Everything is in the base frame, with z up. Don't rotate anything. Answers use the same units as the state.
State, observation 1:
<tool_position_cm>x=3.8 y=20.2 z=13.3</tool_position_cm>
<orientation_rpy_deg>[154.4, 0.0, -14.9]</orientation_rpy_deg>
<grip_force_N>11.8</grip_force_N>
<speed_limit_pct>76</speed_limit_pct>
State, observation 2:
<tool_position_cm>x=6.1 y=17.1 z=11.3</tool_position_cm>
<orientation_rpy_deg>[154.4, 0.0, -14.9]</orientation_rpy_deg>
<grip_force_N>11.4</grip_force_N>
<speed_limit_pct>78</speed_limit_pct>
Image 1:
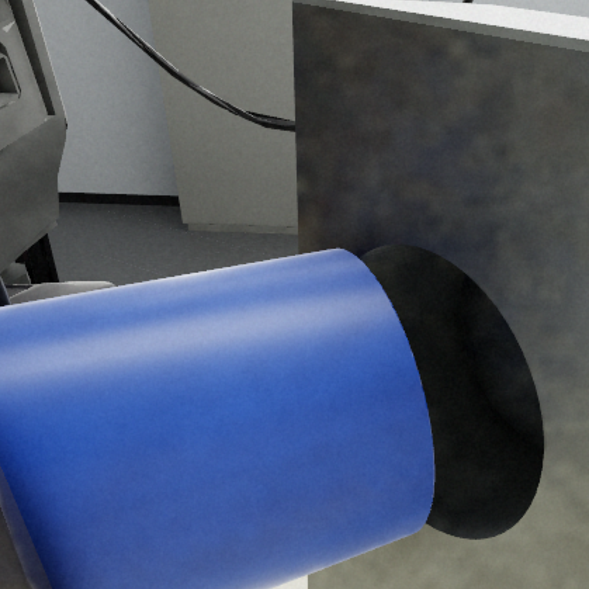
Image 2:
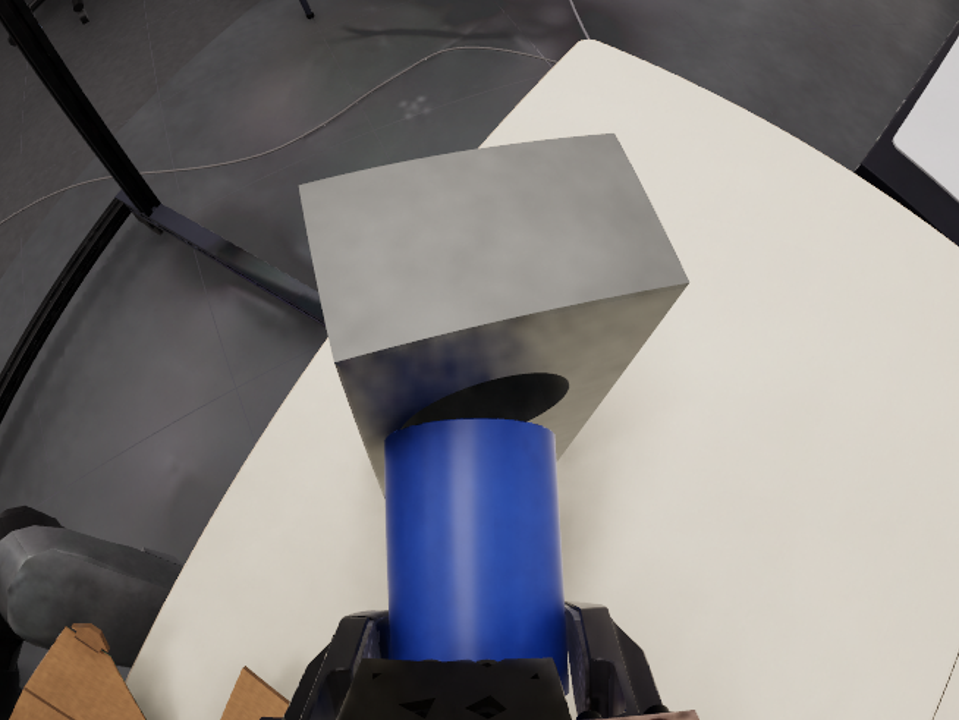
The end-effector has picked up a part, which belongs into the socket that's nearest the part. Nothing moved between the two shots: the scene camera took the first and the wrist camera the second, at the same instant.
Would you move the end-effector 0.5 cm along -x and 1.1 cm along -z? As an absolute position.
x=5.6 y=17.1 z=10.2

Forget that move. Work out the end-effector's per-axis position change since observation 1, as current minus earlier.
x=2.3 y=-3.1 z=-2.0
